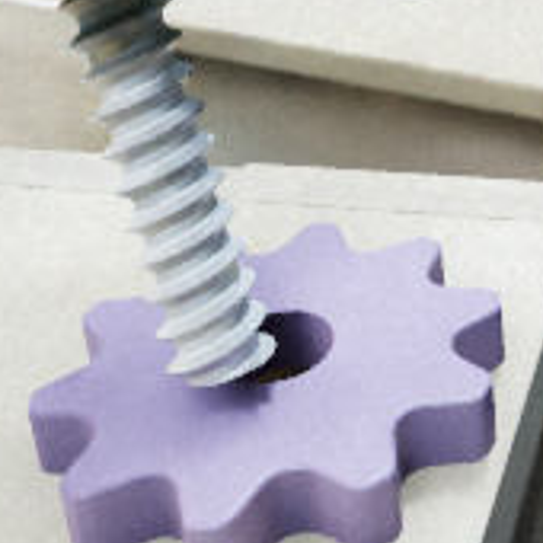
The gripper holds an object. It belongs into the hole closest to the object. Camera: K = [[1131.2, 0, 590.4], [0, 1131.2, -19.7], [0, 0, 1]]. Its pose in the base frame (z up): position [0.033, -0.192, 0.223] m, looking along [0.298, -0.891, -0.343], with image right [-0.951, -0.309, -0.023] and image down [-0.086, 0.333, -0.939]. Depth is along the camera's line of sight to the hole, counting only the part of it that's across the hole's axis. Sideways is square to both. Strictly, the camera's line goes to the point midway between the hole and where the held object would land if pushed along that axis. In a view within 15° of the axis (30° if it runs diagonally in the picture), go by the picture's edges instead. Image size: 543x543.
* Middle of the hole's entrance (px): [276, 344]
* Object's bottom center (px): [228, 364]
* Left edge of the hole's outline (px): [217, 358]
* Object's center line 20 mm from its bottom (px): [177, 192]
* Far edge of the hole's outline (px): [270, 312]
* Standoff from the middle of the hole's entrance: 4 mm
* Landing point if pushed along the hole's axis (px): [233, 391]
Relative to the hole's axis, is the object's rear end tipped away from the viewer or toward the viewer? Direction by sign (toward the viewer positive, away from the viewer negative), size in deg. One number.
-18.2
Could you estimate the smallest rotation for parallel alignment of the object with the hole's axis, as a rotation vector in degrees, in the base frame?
[-9, -17, 0]
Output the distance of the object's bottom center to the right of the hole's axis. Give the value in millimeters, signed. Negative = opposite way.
-5
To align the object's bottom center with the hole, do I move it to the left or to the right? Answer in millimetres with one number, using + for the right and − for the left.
5
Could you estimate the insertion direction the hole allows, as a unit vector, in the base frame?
[0.00, 0.00, -1.00]
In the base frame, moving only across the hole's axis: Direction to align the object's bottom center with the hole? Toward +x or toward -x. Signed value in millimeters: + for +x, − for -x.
0
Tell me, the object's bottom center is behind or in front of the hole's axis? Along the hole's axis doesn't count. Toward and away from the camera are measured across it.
In front
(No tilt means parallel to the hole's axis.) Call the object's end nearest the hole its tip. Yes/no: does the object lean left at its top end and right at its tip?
yes
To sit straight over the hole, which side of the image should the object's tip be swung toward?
Left
